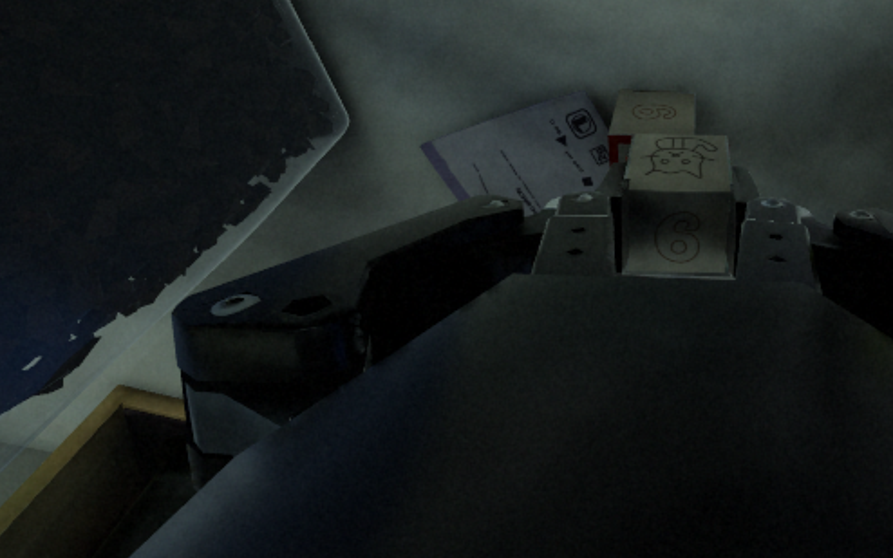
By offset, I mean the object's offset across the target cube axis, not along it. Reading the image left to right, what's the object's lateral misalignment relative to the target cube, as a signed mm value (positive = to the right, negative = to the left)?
+10 mm
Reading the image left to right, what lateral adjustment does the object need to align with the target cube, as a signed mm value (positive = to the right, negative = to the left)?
-10 mm
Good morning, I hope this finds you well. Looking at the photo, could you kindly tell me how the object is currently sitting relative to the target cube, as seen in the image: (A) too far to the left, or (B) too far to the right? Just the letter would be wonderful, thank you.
B
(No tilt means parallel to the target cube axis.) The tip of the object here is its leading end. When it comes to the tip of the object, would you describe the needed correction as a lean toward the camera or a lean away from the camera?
Toward
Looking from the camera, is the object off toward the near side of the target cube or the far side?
Near side
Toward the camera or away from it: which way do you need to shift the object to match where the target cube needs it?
Away
